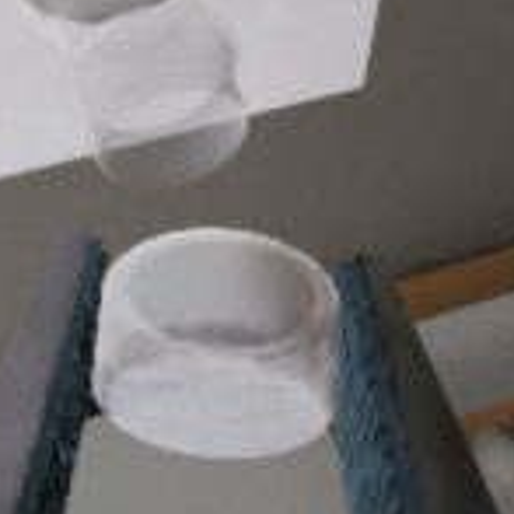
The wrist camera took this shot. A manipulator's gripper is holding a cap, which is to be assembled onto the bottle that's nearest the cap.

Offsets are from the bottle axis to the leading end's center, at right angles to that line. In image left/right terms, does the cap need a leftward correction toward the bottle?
No

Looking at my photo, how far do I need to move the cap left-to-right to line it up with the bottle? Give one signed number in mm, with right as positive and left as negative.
+1.1 mm

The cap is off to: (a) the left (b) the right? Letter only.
a

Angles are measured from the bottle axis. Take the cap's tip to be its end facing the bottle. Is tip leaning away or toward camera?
away

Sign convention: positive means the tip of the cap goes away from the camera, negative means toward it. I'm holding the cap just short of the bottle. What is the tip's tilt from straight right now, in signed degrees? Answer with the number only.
11

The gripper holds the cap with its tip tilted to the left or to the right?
The tip is tilted to the right.
